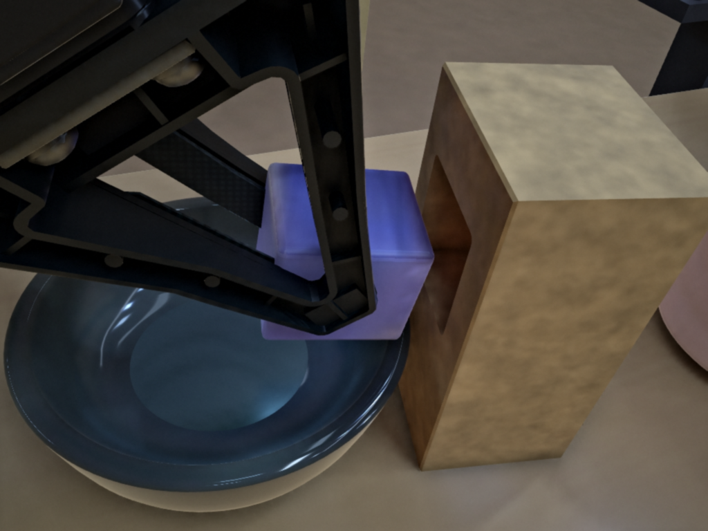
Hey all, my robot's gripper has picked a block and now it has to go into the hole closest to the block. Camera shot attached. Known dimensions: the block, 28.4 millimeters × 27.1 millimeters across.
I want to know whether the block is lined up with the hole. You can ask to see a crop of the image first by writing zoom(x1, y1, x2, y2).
zoom(210, 60, 550, 400)
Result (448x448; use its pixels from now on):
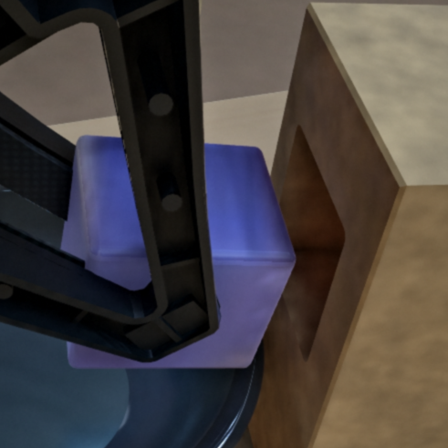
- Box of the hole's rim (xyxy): [268, 120, 347, 366]
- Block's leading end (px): [256, 258]
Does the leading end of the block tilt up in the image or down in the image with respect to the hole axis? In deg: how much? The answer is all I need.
Down, 4°
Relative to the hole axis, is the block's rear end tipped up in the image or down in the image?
Up
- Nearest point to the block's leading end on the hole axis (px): [264, 245]
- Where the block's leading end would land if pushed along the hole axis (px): [292, 257]
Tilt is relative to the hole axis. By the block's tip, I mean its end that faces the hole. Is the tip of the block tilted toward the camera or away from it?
away
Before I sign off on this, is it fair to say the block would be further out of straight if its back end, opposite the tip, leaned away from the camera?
No
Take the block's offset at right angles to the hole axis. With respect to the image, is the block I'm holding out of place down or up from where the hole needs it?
down
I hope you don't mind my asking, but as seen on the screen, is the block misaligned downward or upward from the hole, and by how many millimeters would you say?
Downward, 2 mm
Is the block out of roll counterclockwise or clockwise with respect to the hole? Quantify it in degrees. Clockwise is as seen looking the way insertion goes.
Clockwise, 3°
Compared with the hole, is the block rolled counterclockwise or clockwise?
Clockwise
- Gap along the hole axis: 0.6 cm
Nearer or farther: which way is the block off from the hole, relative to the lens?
Farther
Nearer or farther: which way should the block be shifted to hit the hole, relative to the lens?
Nearer
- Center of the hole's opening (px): [302, 244]
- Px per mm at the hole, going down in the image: 6.0
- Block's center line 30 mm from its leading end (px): [81, 252]
